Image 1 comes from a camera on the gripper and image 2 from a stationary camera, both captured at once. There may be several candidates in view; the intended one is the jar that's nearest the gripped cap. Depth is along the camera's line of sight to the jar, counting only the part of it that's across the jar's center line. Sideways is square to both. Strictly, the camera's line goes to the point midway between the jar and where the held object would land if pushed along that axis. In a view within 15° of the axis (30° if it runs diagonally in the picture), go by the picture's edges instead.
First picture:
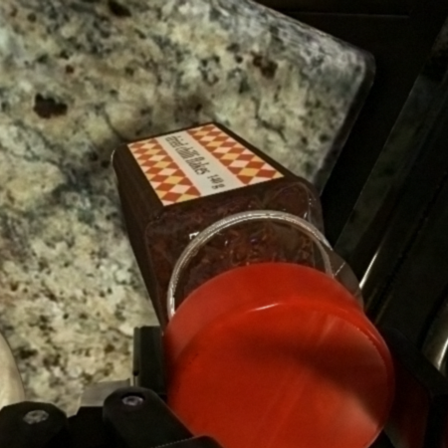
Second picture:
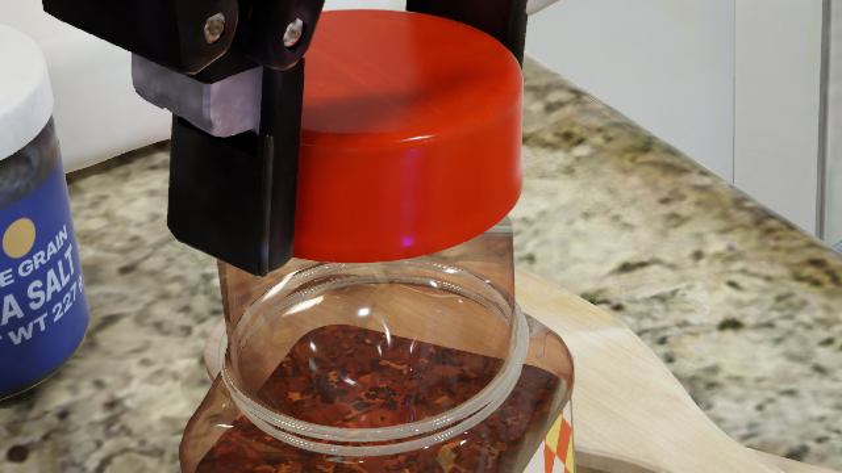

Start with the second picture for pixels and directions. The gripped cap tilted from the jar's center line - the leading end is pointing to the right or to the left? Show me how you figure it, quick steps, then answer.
Leading end at x=358, y=186
20 mm back along its center line: x=357, y=78
If it were straight, that would be at x=348, y=84
The difference has a component of 9.9 px to the right
At about 6.03 px/mm, that's 9.9 / 6.03 = 1.6 mm
Its back end leans asin(1.6 / 20) = 5° that way, so its leading end points to the left
Final answer: Left
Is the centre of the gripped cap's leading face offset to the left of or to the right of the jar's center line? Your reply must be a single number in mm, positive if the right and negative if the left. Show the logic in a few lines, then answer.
Leading end at x=358, y=186, jar at x=364, y=242
Gap along the axis ≈ 6.3 mm
Pushed straight on, it lands at x=361, y=217
Its miss has a component of 1.0 px to the left
Scale that way ≈ 5.87 px/mm
Offset = 1.0 / 5.87 = 0.2 mm
Final answer: -0.2
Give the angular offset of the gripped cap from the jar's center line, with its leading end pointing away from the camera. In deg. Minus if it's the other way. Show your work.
If it were straight, the gripped cap would be seen about 58° from end-on
It's seen about 64° from end-on
Its back end leans 64 - 58 = 6° further from the camera, so its leading end points nearer to the camera
Final answer: -6
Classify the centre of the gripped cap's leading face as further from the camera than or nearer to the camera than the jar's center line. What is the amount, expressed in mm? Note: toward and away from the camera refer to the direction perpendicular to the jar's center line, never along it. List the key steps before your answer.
The second picture: leading end at x=358, y=186, jar at x=364, y=242
The first picture: leading end at x=263, y=357, jar at x=277, y=327
Let g be the gap along the axis, d the offset away from the second picture's camera, and s the offset to the right in the second picture
s ≈ -0.2 mm
In the second picture it looks 9.6 mm out along the axis: 0.83 g + 0.55 d = 9.6
In the first picture it looks -7.8 mm across the axis (right is positive): -1.0 d - 0.08 s = -7.8
Solving: g = 6.4 mm, d = 7.8 mm
Final answer: Further, 7.8 mm
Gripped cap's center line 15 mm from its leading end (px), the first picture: x=274, y=388
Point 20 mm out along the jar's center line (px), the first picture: x=305, y=364
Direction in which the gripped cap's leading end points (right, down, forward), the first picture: [-0.03, -0.41, 0.91]
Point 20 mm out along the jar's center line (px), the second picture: x=354, y=140
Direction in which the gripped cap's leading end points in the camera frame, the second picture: [-0.01, 0.89, 0.46]
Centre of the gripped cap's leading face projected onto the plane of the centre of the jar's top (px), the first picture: x=255, y=345
